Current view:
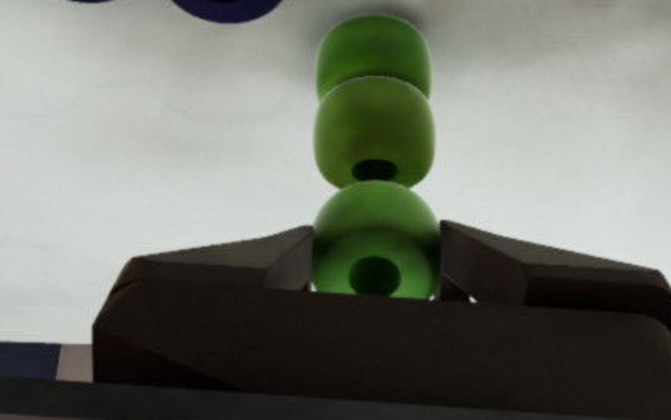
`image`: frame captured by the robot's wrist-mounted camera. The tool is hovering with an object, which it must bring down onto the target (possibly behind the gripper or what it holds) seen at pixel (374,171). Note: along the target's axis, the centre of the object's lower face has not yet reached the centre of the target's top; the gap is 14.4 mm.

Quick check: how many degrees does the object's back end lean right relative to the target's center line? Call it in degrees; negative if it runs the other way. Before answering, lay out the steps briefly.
Leading end at x=376, y=227
10 mm back along its center line: x=375, y=253
If it were straight, that would be at x=376, y=269
The difference has a component of 1.2 px left
At about 4.71 px/mm, that's 1.2 / 4.71 = 0.3 mm
Its back end leans asin(0.3 / 10) = 2° that way, so its leading end points right
So: -2

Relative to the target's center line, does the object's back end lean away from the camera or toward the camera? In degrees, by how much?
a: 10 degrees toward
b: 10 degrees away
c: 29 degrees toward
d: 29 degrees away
c

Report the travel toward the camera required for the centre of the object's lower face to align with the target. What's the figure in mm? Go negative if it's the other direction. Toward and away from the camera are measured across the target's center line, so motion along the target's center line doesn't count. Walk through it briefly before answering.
Leading end at x=376, y=227, target at x=374, y=171
Gap along the axis ≈ 14.4 mm
Pushed straight on, it lands at x=375, y=171
Its miss has a component of 0.4 px toward the camera
Scale that way ≈ 2.23 px/mm
Offset = 0.4 / 2.23 = 0.2 mm
So: -0.2
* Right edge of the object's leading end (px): x=435, y=227
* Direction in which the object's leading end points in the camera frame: [0.07, -0.52, 0.85]
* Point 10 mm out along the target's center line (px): x=375, y=210
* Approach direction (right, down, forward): [0.02, -0.87, 0.49]
